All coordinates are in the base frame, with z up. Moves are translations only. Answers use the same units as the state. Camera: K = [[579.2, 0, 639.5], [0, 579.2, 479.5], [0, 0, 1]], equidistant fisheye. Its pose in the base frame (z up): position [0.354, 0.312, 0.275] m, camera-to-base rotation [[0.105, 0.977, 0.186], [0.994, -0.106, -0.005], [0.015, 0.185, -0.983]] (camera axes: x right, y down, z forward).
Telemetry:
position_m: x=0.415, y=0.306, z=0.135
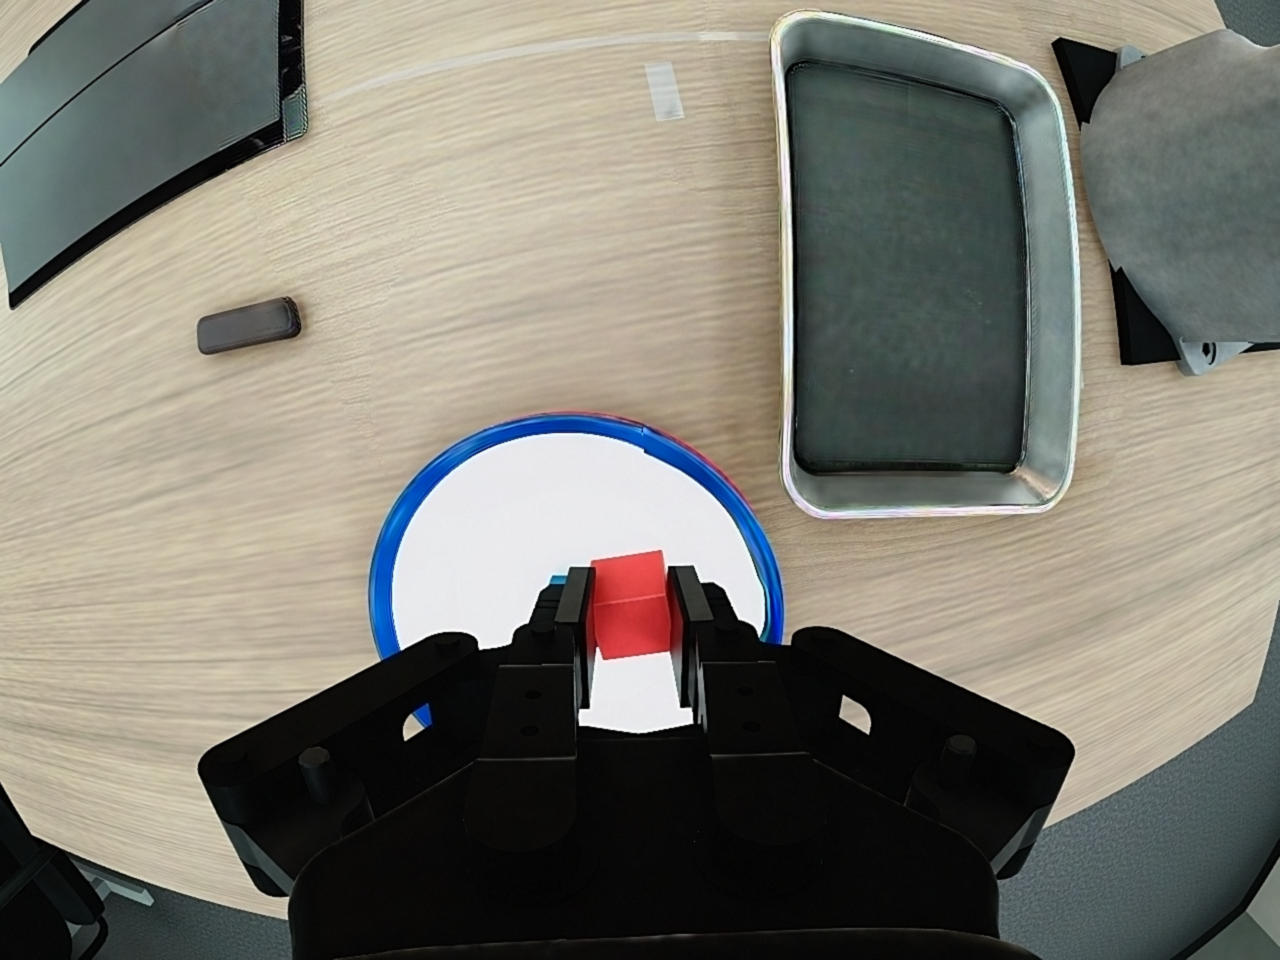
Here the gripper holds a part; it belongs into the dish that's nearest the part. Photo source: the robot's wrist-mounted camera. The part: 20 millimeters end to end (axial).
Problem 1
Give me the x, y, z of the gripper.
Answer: x=0.415, y=0.306, z=0.135
